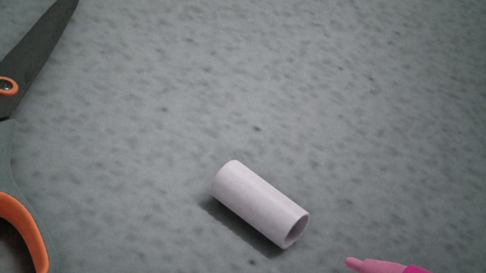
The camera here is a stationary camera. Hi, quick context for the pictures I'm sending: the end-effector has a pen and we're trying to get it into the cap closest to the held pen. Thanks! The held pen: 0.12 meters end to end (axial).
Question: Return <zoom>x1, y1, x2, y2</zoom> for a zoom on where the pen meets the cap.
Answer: <zoom>240, 143, 370, 273</zoom>
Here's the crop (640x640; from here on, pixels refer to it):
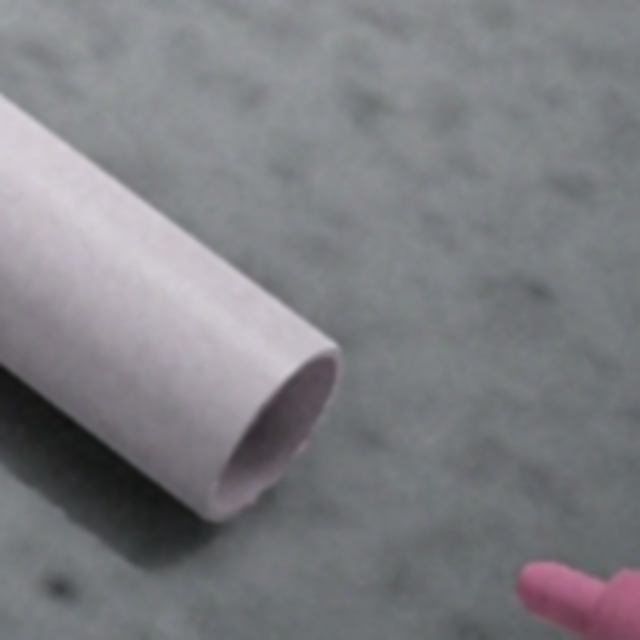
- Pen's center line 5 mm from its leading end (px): [584, 605]
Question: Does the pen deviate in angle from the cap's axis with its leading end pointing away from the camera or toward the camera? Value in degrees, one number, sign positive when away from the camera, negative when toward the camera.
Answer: 7.0
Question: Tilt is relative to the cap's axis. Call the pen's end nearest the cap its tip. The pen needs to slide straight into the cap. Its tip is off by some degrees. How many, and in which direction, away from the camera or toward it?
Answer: 7.0 degrees, away from the camera.
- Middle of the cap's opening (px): [275, 435]
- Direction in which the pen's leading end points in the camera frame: [-0.83, -0.32, 0.44]
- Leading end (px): [523, 580]
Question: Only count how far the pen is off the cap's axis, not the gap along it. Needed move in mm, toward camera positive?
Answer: -6.2 mm
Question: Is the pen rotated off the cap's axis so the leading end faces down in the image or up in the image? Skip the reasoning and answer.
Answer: Down
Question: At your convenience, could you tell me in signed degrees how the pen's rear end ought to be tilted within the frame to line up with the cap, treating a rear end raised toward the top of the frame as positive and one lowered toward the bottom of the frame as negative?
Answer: -13.1°
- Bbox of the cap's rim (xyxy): [213, 356, 336, 513]
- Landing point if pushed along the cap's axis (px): [275, 395]
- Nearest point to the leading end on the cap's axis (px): [520, 618]
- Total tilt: 14.8°
